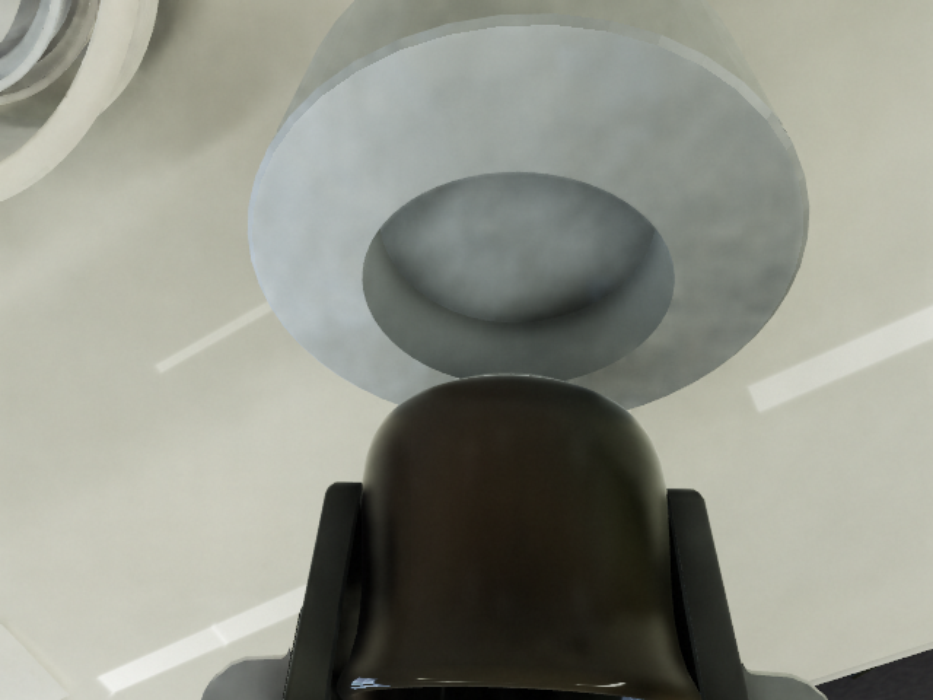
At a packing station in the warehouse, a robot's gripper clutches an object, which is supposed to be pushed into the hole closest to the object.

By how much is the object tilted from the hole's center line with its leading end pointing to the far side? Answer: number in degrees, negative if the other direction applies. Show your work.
If it were straight, the object would be seen about 61° from end-on
It's seen about 60° from end-on
Its back end leans 61 - 60 = 1° to the near side, so its leading end points to the far side
Final answer: 1
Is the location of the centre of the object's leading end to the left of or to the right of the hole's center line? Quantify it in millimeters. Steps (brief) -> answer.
Leading end at [509, 428], hole at [514, 302]
Gap along the axis ≈ 13.9 mm
Pushed straight in, it lands at [509, 372]
Its miss has a component of 4.5 px left
Scale that way ≈ 4.94 px/mm
Offset = 4.5 / 4.94 = 0.9 mm
Final answer: Left, 0.9 mm
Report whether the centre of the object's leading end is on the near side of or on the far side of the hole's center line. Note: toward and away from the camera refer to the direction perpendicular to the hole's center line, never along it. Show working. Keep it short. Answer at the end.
Leading end at [509, 428], hole at [514, 302]
Gap along the axis ≈ 13.9 mm
Pushed straight in, it lands at [509, 372]
Its miss has a component of 69.6 px to the far side
Scale that way ≈ 3.04 px/mm
Offset = 69.6 / 3.04 = 22.9 mm
Final answer: Far side
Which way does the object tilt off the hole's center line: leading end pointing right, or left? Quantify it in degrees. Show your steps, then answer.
Leading end at [509, 428]
30 mm back along its center line: [510, 583]
If it were straight, that would be at [508, 584]
The difference has a component of 2.6 px right
At about 5.91 px/mm, that's 2.6 / 5.91 = 0.4 mm
Its back end leans asin(0.4 / 30) = 1° that way, so its leading end points left
Final answer: Left, 1 degree
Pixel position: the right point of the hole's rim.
[671, 301]
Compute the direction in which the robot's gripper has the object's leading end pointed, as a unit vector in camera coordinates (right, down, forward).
[0.04, -0.79, 0.62]
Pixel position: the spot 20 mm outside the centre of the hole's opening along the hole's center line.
[514, 393]
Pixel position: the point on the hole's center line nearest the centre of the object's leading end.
[514, 362]
